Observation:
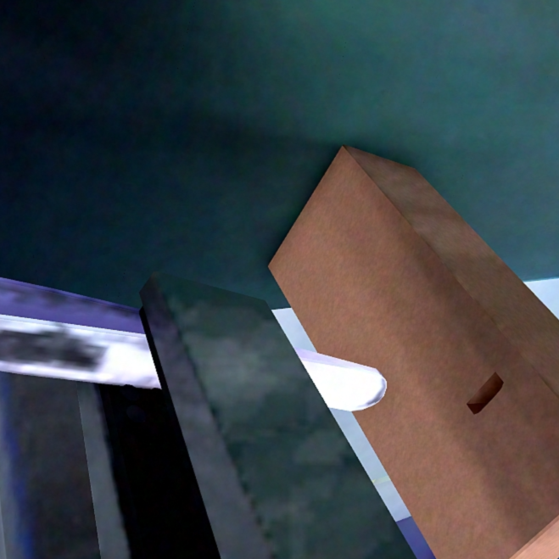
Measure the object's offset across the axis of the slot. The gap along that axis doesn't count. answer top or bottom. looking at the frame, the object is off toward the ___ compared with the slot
top

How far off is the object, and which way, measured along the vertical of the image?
1 mm toward the top

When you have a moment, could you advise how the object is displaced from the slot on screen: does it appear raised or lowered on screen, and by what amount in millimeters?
Raised, 1 mm

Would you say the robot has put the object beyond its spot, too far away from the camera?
Yes

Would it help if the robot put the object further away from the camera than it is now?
No

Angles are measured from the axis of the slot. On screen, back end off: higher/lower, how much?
Higher, 8.2°

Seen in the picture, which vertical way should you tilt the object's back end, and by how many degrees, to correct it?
Down, 8.2°
